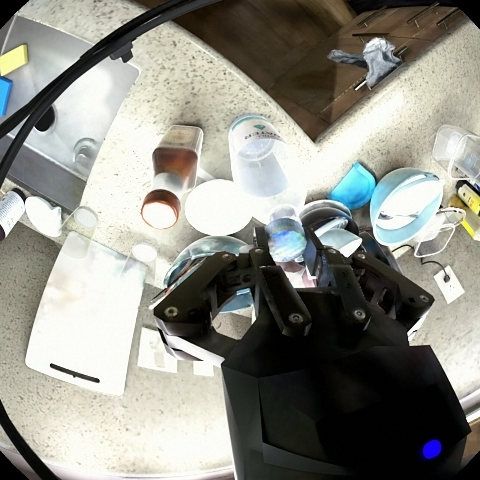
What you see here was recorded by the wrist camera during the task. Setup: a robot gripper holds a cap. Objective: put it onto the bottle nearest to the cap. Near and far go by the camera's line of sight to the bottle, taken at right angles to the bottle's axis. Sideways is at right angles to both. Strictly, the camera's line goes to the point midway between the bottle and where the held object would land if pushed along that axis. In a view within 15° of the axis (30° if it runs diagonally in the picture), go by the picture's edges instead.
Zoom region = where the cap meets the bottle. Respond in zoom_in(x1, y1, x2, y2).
zoom_in(230, 180, 330, 280)
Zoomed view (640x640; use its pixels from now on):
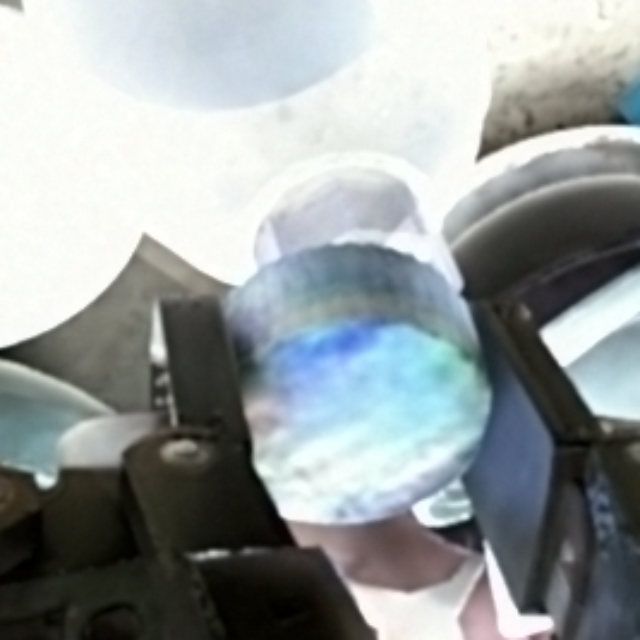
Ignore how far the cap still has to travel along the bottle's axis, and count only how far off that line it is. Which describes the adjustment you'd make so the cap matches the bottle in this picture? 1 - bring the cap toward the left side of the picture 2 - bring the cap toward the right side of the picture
2
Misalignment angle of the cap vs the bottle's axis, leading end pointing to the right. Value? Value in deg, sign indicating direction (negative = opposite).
3.8
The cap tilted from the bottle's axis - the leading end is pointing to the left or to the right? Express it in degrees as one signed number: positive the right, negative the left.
3.8
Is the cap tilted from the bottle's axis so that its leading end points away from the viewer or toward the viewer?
away
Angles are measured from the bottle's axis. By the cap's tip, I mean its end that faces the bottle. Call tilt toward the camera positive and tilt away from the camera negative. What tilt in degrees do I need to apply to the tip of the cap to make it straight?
+5.8°
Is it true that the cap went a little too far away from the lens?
No
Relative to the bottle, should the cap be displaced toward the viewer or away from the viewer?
Away from the viewer
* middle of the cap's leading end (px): [338, 350]
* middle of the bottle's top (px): [363, 306]
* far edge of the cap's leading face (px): [368, 443]
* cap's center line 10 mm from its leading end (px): [349, 406]
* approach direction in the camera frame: [-0.08, -0.71, 0.70]
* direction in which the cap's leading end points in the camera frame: [0.01, -0.66, 0.75]
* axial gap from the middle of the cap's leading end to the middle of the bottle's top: 16.7 mm
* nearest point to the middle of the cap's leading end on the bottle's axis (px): [394, 395]
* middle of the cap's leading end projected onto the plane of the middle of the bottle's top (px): [309, 260]
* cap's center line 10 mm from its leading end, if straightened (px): [356, 410]
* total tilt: 6.9°
